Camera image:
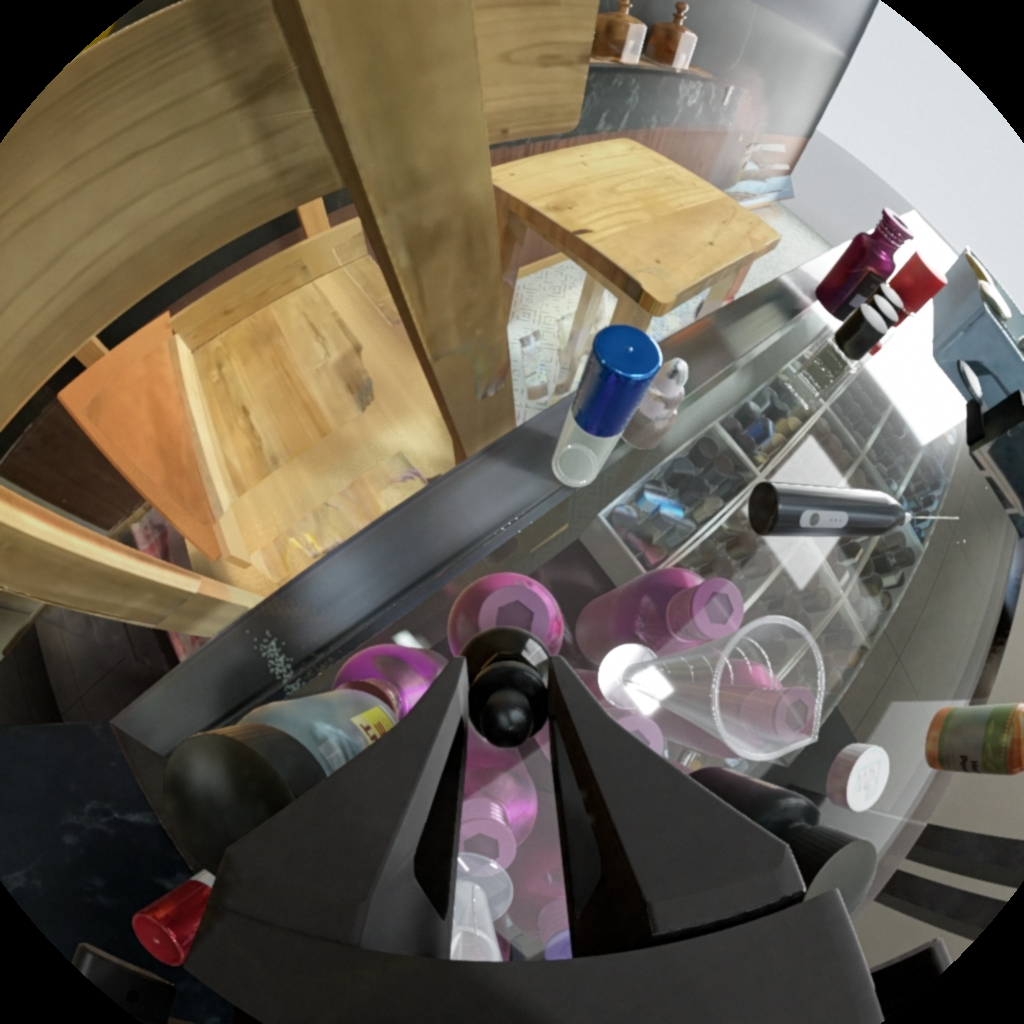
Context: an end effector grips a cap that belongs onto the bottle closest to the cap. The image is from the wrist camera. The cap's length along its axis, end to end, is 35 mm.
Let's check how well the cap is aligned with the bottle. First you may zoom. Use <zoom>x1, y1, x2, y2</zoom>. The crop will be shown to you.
<zoom>440, 610, 610, 780</zoom>
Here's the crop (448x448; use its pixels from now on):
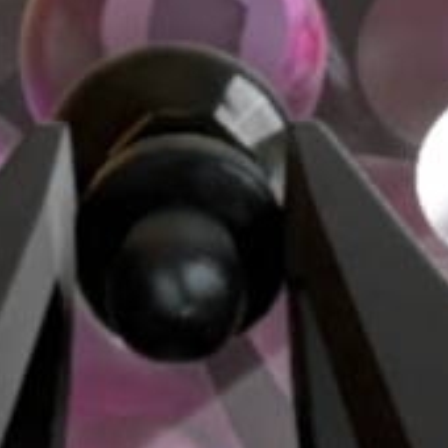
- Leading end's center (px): (180, 230)
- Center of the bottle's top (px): (183, 185)
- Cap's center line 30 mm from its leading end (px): (175, 301)
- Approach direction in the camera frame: [-0.06, 0.32, 0.95]
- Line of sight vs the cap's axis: 12 deg
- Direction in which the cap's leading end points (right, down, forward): [0.01, 0.22, 0.98]
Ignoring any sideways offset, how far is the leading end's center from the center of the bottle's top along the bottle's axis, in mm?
Unclear when looking along the axis: about 0 to 9 mm. A side view would settle it.
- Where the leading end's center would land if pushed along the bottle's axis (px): (179, 229)
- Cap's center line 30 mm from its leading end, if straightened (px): (201, 266)
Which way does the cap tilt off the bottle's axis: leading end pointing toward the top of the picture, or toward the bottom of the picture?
Up
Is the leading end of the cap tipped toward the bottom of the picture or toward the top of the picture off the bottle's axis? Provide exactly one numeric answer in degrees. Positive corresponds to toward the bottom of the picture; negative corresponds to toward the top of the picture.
-6
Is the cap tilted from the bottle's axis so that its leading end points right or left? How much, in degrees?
Right, 4 deg
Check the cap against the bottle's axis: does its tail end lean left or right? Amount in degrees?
Left, 4 deg
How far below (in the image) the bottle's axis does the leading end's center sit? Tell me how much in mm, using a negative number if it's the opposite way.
5
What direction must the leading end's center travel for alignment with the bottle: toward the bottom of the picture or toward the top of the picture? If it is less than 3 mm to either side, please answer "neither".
Up
